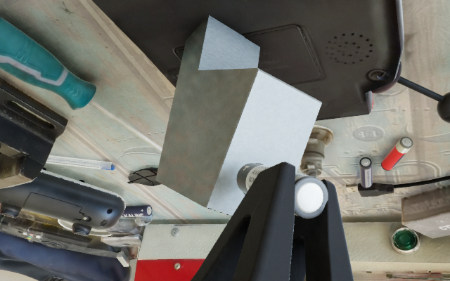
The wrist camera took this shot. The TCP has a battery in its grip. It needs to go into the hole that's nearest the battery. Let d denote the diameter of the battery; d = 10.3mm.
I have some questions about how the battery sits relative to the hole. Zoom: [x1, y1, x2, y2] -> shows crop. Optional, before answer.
[180, 100, 300, 220]
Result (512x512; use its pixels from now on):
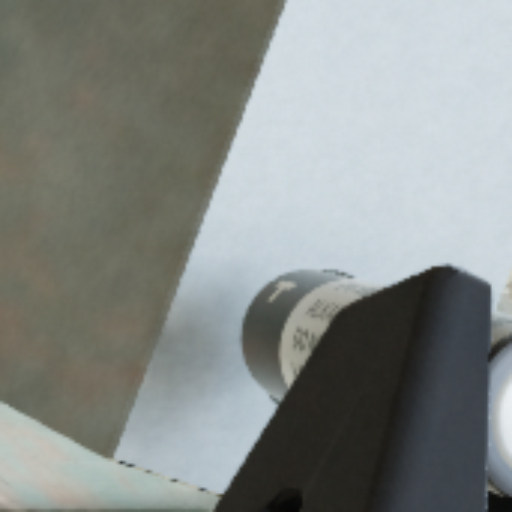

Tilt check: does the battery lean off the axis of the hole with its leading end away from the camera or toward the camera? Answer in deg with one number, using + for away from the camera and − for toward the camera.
13

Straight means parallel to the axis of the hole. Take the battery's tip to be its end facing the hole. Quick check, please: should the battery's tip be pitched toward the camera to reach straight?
Yes

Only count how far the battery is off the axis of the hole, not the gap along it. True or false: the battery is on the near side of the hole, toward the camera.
True

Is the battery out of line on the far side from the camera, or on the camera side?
On the camera side, 8.6 mm.

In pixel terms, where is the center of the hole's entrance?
(321, 344)

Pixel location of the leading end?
(297, 334)

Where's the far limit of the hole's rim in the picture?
(381, 365)

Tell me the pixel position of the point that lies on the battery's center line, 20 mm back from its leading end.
(393, 365)

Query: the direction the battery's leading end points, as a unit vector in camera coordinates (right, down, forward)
[-0.28, -0.03, 0.96]

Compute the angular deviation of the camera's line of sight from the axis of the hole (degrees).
33

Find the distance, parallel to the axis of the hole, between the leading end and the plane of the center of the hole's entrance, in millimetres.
9.3 mm

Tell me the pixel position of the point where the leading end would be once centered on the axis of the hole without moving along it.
(383, 366)

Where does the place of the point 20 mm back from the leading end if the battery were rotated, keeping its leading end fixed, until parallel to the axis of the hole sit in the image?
(446, 386)

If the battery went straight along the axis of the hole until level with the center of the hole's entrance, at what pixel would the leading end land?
(238, 313)
